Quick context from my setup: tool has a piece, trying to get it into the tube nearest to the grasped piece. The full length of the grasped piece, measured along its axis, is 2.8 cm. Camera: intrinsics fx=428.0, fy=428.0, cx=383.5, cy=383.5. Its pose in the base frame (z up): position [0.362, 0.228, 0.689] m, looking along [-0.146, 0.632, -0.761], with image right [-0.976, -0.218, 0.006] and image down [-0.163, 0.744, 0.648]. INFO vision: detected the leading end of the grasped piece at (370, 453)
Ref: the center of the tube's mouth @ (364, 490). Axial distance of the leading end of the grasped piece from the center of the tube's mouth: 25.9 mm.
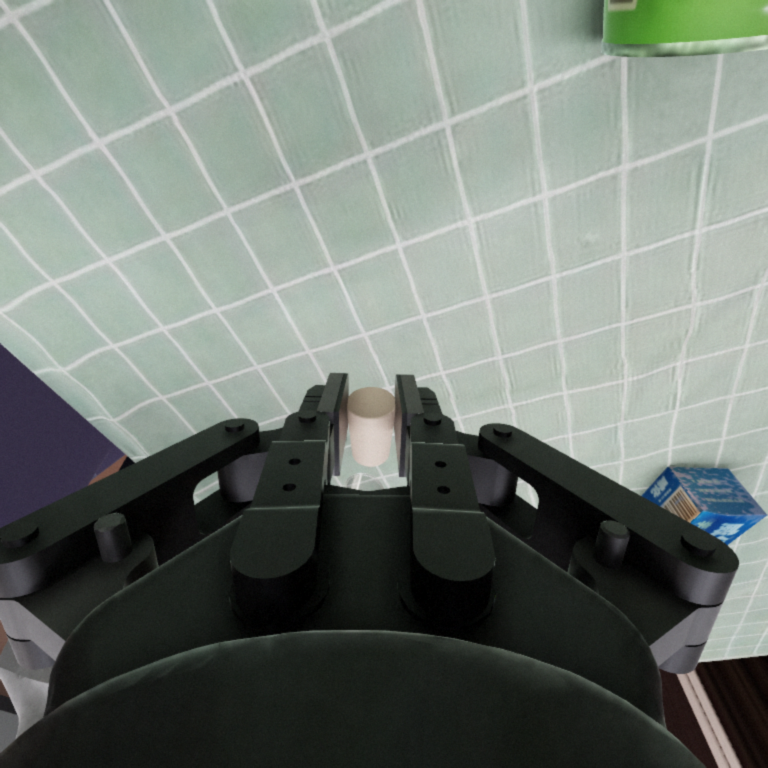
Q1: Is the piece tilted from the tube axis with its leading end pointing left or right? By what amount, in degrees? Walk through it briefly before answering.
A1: Leading end at (370, 453)
20 mm back along its center line: (371, 417)
If it were straight, that would be at (381, 420)
The difference has a component of 10.4 px left
At about 2.6 px/mm, that's 10.4 / 2.6 = 4.0 mm
Its rear end leans asin(4.0 / 20) = 12° that way, so its leading end points right
=> 12° right
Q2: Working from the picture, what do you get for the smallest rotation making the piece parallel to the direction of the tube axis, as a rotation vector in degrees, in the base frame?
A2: [-3, 0, -11]
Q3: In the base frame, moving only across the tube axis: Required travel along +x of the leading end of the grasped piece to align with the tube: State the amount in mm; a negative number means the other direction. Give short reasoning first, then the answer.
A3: Move right ≈ 2.2 mm, along [-0.97, 0.00, 0.22]
Move to the far side ≈ 0.3 mm, along [-0.22, -0.01, -0.97]
x: 2.2 × -0.97 + 0.3 × -0.22 = -2.2 mm
=> -2.2
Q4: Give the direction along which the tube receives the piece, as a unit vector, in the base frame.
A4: [0.00, 1.00, -0.01]
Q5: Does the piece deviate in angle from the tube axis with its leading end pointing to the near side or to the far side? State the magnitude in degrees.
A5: 1° to the near side
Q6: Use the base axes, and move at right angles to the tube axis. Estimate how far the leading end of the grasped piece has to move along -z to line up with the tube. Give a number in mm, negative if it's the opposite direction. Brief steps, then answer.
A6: Move right ≈ 2.2 mm, along [-0.97, 0.00, 0.22]
Move to the far side ≈ 0.3 mm, along [-0.22, -0.01, -0.97]
z: 2.2 × 0.22 + 0.3 × -0.97 = 0.2 mm
=> -0.2
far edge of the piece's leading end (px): (375, 440)
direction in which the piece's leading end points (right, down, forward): [-0.03, 0.79, 0.61]
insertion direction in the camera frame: [-0.22, 0.74, 0.64]
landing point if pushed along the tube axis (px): (359, 489)
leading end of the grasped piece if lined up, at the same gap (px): (376, 454)
